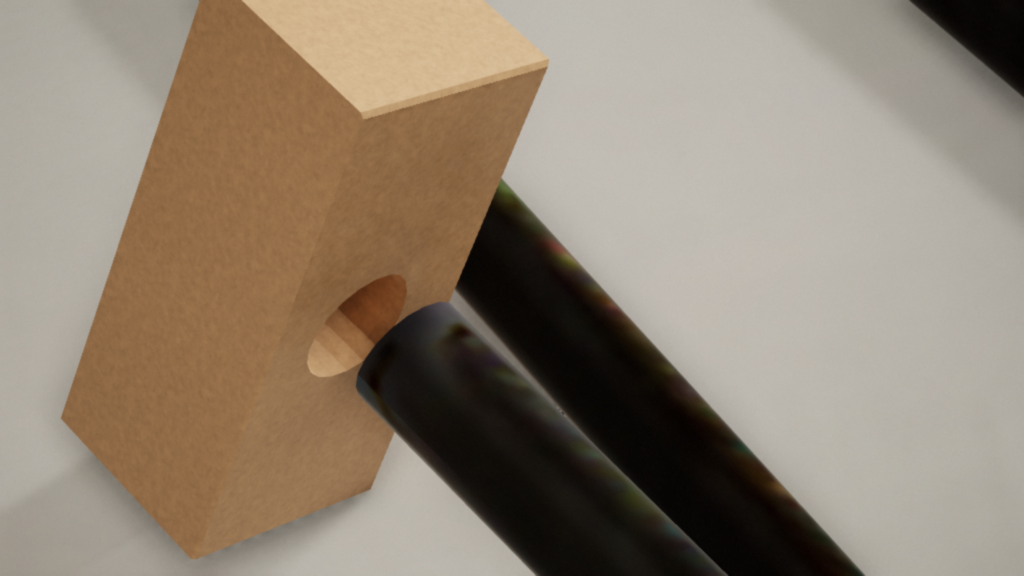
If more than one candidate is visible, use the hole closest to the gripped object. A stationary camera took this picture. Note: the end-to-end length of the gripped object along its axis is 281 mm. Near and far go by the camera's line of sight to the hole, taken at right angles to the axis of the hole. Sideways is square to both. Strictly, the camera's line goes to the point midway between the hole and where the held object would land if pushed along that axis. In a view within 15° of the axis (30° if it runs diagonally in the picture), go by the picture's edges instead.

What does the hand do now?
Move the gripped object 2.3 mm toward the bottom of the picture and 1.7 mm away from the viewer. Then guide it straight in.
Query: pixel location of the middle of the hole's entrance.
(358, 325)
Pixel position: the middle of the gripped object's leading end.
(405, 350)
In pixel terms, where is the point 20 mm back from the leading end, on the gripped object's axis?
(493, 438)
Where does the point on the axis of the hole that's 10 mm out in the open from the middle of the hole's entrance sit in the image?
(402, 368)
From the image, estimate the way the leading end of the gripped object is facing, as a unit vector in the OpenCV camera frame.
[-0.64, -0.62, 0.45]
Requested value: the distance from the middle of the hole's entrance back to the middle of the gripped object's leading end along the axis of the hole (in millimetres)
9.2 mm
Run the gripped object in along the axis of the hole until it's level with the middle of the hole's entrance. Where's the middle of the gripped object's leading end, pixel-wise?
(365, 310)
